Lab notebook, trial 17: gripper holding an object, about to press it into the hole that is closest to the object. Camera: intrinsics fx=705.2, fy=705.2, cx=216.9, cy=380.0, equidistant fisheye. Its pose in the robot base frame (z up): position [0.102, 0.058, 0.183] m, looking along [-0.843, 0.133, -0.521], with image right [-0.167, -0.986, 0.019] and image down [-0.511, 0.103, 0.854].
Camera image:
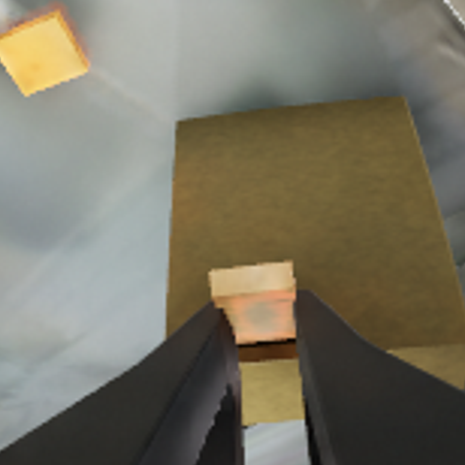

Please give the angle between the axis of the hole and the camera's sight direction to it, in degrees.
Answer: 36
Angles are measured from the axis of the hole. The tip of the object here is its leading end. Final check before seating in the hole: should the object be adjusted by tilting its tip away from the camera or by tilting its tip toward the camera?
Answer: It should be adjusted by tilting its tip 21° toward the camera.
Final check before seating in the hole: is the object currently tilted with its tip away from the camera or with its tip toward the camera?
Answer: It is tilted with its tip 21° away from the camera.
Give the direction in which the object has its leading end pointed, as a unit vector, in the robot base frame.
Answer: [-0.94, 0.00, -0.35]
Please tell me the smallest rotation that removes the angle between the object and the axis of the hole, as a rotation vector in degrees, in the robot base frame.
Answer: [0, 21, 0]
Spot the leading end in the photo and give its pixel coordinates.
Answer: (267, 330)
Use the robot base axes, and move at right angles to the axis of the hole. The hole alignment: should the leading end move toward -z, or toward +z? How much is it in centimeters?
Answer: 0.2 cm -z
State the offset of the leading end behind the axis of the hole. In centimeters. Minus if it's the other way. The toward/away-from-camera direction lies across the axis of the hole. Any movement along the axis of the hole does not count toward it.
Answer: -0.2
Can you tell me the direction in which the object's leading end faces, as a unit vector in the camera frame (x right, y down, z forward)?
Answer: [0.15, 0.18, 0.97]
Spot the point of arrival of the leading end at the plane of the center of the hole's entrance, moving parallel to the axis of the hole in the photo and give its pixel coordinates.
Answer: (269, 338)
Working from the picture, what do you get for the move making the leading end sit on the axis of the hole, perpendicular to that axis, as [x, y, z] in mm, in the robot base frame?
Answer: [0.0, 0.0, -2.3]
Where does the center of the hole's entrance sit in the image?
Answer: (268, 327)
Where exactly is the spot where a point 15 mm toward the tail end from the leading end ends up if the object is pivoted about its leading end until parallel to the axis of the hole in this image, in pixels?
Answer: (257, 276)
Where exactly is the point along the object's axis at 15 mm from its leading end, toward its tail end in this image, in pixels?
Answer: (260, 306)
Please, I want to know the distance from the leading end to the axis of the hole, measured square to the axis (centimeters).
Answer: 0.2
